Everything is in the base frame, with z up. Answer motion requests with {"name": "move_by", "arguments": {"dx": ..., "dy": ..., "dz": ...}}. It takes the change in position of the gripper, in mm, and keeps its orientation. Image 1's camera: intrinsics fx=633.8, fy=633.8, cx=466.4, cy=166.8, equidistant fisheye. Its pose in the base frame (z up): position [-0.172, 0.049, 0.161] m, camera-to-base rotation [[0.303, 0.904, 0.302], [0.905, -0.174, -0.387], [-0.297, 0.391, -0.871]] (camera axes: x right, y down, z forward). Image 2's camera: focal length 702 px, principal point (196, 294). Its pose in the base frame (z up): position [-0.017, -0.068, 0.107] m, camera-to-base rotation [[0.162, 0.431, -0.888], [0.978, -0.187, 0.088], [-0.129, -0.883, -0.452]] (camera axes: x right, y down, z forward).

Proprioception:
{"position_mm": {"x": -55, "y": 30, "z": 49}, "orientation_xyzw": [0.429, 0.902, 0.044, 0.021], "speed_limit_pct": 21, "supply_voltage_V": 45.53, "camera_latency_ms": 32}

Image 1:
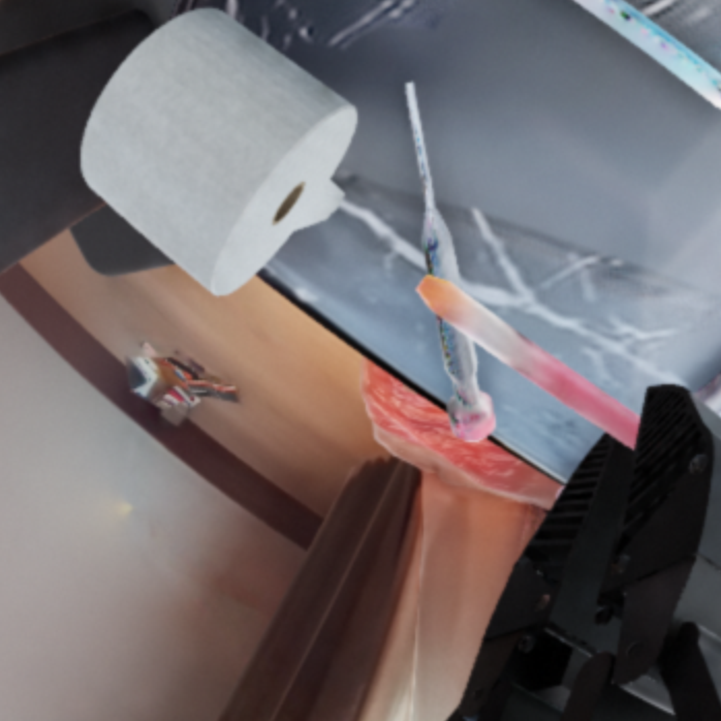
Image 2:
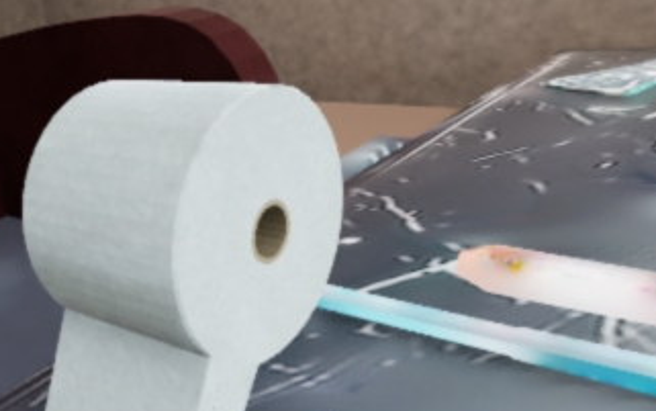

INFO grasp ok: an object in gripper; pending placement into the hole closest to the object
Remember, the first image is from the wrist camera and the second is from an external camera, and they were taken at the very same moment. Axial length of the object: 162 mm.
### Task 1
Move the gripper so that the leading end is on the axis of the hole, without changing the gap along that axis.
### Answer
{"name": "move_by", "arguments": {"dx": 2, "dy": -3, "dz": 1}}
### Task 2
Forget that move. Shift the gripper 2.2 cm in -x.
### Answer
{"name": "move_by", "arguments": {"dx": -22, "dy": 0, "dz": 0}}
